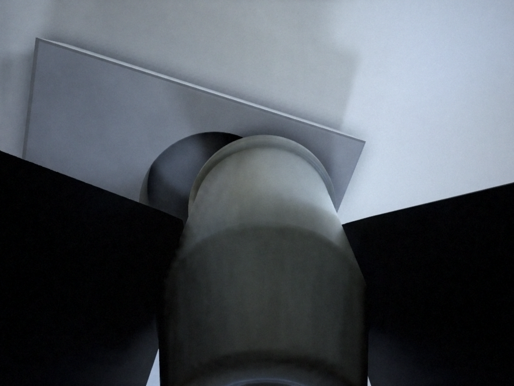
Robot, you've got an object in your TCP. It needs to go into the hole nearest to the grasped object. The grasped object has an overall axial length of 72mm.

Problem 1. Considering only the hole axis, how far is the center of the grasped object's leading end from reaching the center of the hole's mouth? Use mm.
4 mm

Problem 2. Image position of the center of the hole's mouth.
(214, 206)

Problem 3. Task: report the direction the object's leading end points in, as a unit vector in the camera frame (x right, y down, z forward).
[0.00, -0.36, 0.93]

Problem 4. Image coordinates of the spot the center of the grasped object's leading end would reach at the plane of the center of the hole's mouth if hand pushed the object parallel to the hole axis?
(259, 202)

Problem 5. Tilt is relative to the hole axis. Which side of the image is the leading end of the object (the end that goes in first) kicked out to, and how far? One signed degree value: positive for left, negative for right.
-9°

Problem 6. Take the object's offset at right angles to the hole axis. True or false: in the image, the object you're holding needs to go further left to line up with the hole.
True

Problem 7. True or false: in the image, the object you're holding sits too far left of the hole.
False

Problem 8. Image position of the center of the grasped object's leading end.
(261, 206)

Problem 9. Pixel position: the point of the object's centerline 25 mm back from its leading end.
(263, 246)

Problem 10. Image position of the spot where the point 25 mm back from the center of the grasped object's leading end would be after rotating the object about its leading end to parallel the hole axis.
(278, 243)

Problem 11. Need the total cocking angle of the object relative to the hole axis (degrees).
9 deg
